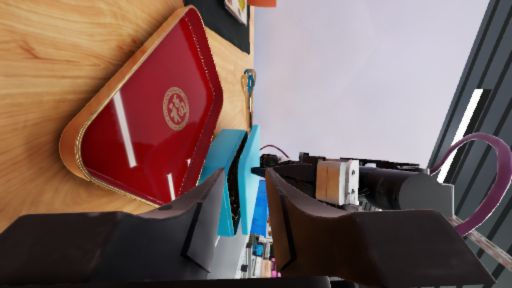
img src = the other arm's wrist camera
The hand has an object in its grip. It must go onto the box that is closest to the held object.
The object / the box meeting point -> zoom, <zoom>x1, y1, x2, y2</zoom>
<zoom>140, 58, 370, 288</zoom>
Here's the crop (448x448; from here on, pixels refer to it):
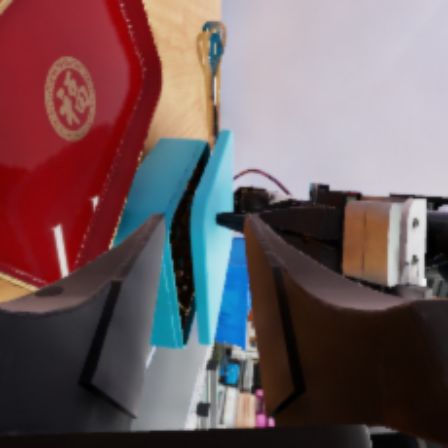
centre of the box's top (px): (197, 236)
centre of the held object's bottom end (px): (212, 227)
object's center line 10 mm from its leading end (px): (221, 228)
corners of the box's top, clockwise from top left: (209, 135), (213, 241), (183, 357), (166, 228)
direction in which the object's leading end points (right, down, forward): [-0.99, -0.06, 0.13]
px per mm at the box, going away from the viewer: 0.2
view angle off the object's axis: 81 deg
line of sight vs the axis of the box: 79 deg
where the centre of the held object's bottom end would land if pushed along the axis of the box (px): (197, 226)
